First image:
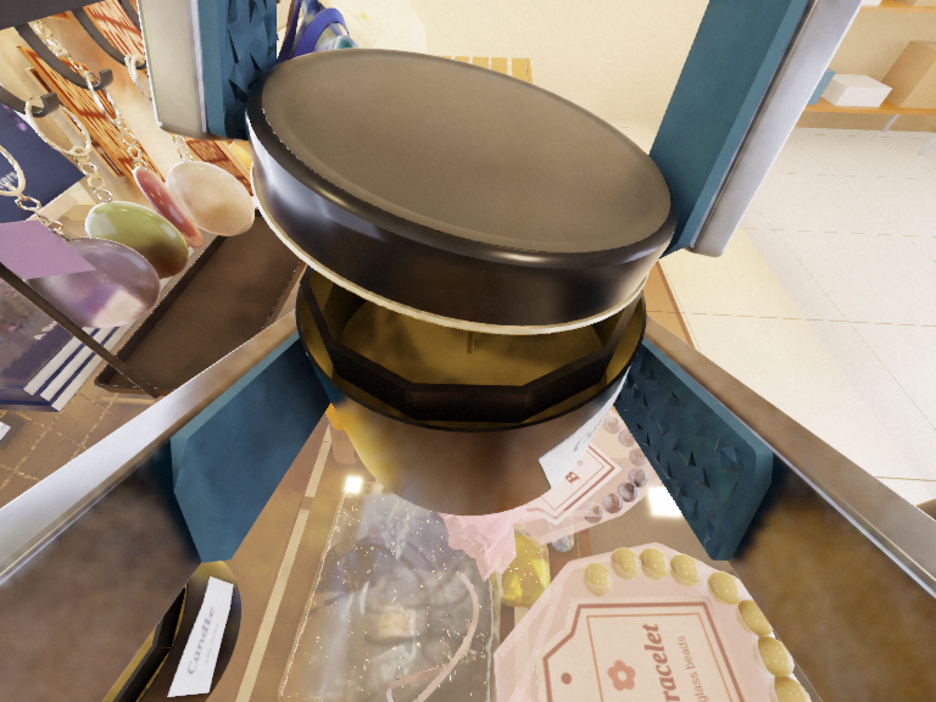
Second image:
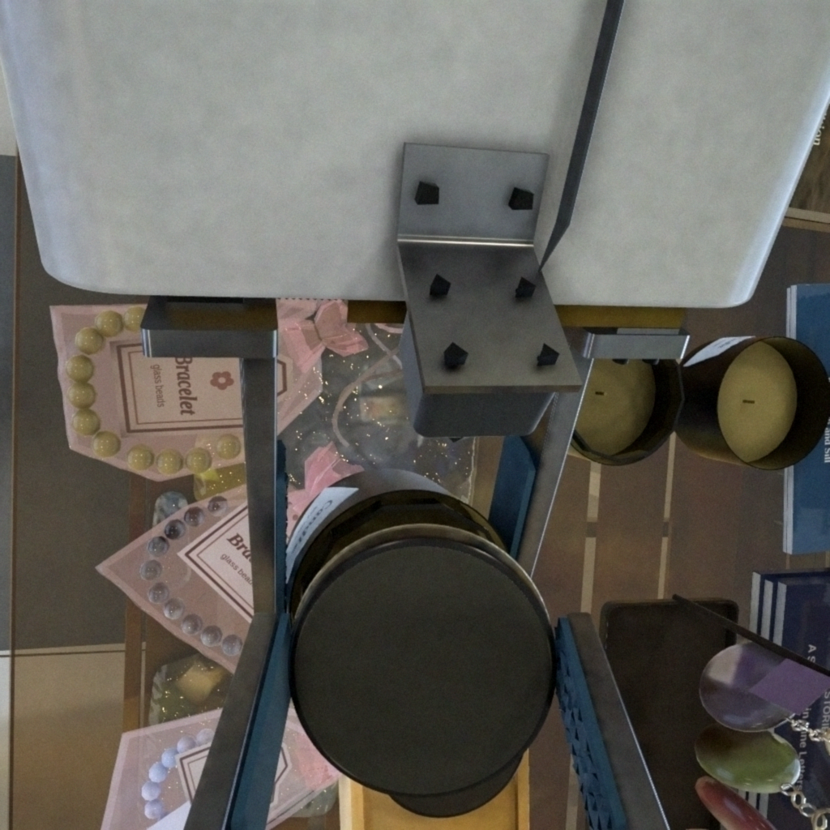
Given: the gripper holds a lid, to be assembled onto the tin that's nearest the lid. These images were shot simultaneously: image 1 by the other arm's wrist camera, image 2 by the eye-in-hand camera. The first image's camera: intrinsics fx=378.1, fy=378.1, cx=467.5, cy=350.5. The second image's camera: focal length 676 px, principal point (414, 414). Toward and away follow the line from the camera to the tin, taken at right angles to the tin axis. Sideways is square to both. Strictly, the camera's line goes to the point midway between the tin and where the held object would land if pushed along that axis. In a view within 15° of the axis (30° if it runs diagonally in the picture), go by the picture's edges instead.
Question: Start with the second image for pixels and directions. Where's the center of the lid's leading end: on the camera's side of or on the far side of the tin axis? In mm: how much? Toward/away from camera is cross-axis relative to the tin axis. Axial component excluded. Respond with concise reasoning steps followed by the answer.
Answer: The second image: leading end at (421, 653), tin at (412, 610)
The first image: leading end at (468, 189), tin at (470, 258)
Let g be the gap along the axis, d the offset away from the second image's camera, and s the offset to the right in the second image
s ≈ -3.5 mm
In the second image it looks 10.3 mm out along the axis: 0.41 g + 0.91 d + 0.02 s = 10.3
In the first image it looks 11.8 mm out along the axis: 0.8 g + 0.52 d - 0.29 s = 11.8
Solving: g = 8.6 mm, d = 7.5 mm
Answer: Far side, 7.5 mm
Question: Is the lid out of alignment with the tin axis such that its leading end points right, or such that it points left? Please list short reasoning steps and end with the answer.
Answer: Leading end at (421, 653)
10 mm back along its center line: (422, 670)
If it were straight, that would be at (431, 670)
The difference has a component of 7.7 px left
At about 4.22 px/mm, that's 7.7 / 4.22 = 1.8 mm
Its rear end leans asin(1.8 / 10) = 10° that way, so its leading end points right
Answer: Right
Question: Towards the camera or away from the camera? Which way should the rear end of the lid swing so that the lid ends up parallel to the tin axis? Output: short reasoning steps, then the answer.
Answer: Leading end at (421, 653)
10 mm back along its center line: (422, 670)
If it were straight, that would be at (431, 670)
The difference has a component of 4.3 px towards the camera
At about 3.84 px/mm, that's 4.3 / 3.84 = 1.1 mm
Its rear end leans asin(1.1 / 10) = 6° that way, so its leading end points away from the camera
Answer: Away
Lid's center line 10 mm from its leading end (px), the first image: (483, 129)
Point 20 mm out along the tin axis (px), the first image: (473, 139)
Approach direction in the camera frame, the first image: [-0.01, 0.64, 0.77]
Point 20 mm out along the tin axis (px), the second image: (430, 640)
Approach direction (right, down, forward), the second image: [-0.22, -0.08, 0.97]
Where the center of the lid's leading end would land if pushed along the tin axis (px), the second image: (414, 639)
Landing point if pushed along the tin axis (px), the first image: (468, 232)
